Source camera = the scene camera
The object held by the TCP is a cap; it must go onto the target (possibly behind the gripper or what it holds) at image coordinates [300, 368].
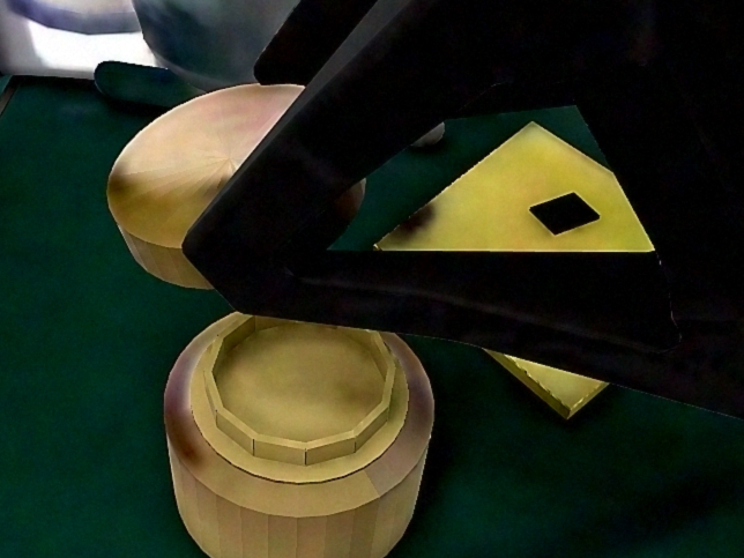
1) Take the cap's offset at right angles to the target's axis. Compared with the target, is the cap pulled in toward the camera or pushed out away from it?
Pushed out

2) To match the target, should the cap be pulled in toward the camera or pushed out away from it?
Pulled in

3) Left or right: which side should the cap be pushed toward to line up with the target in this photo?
right

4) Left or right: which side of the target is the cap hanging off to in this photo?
left

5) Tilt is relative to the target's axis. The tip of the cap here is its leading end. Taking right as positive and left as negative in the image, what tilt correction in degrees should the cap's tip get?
-14°
